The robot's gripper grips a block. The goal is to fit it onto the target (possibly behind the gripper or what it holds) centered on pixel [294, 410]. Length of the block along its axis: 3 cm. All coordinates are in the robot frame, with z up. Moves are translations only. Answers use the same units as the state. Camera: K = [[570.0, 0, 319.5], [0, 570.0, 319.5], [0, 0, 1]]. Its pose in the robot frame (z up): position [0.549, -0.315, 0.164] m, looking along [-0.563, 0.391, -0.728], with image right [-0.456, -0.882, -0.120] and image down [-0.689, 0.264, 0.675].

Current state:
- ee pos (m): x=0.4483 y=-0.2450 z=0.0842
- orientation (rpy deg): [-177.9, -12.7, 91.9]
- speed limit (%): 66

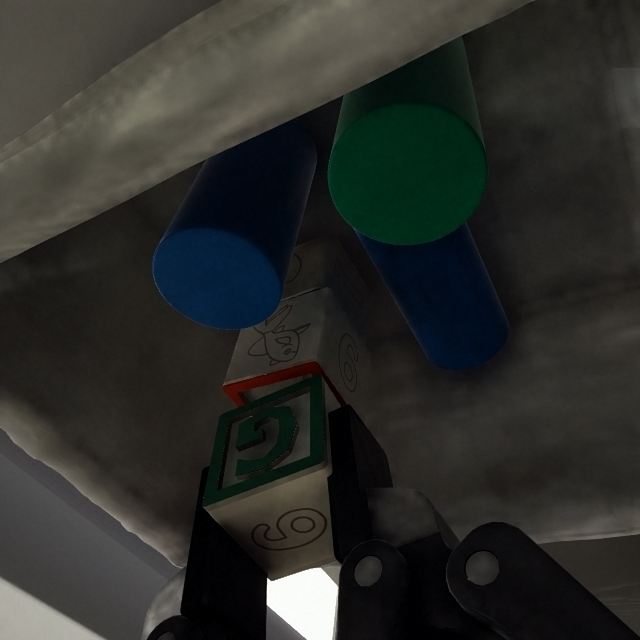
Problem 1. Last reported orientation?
[-177.9, -12.7, 91.9]
